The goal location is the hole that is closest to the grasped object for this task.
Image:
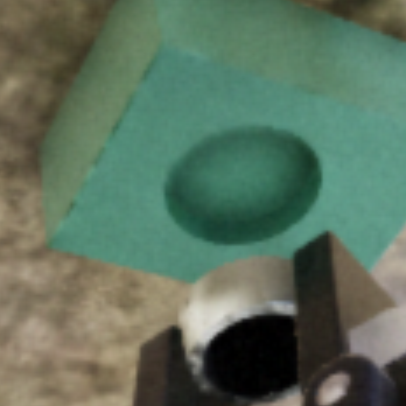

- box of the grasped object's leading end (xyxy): [179, 254, 324, 356]
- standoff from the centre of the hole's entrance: 36.7 mm
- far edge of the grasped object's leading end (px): (263, 354)
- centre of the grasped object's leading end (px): (252, 307)

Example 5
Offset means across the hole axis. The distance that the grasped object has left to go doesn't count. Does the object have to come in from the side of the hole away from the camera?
No

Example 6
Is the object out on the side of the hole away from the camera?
No

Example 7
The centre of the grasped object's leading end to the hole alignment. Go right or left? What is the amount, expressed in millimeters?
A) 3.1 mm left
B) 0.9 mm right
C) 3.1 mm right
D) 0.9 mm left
C

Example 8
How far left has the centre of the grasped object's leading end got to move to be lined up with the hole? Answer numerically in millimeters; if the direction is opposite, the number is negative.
-3.1
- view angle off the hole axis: 43°
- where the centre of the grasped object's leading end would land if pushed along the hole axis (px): (221, 161)
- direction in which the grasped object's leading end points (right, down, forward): [-0.17, -0.66, 0.73]
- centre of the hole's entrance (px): (243, 187)

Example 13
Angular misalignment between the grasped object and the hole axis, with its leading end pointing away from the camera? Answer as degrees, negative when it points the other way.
1
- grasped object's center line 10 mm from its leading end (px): (262, 353)
